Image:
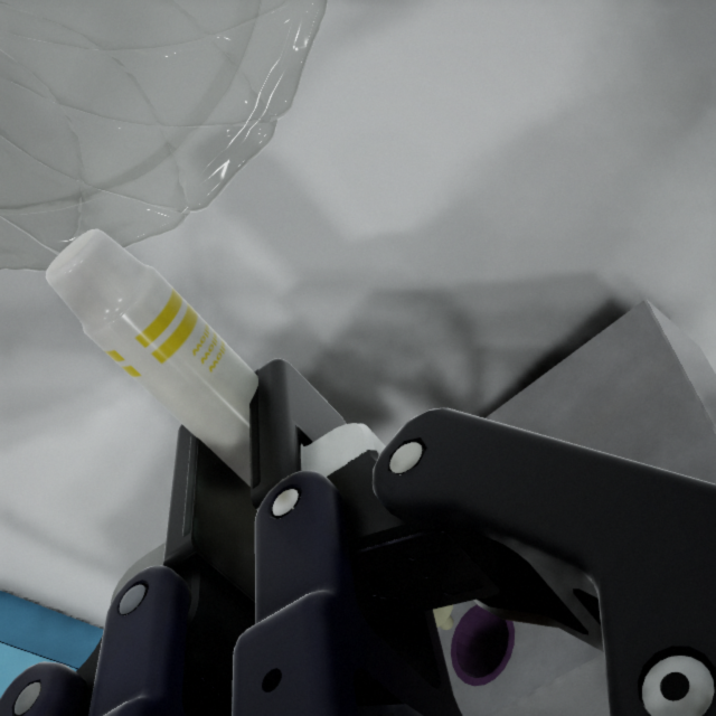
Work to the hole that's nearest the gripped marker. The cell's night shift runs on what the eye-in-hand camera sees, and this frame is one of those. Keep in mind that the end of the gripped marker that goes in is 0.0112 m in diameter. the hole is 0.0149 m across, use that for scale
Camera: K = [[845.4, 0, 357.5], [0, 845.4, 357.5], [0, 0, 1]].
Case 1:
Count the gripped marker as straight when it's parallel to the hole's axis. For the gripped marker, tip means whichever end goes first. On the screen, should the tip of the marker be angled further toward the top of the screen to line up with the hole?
Yes
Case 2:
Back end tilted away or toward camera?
toward
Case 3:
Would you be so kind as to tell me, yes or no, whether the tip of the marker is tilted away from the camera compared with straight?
Yes
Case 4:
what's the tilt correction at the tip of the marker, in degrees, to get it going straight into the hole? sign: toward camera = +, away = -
+5°
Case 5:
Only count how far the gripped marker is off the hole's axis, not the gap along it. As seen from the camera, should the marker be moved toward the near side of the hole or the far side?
near
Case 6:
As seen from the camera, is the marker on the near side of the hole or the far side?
far
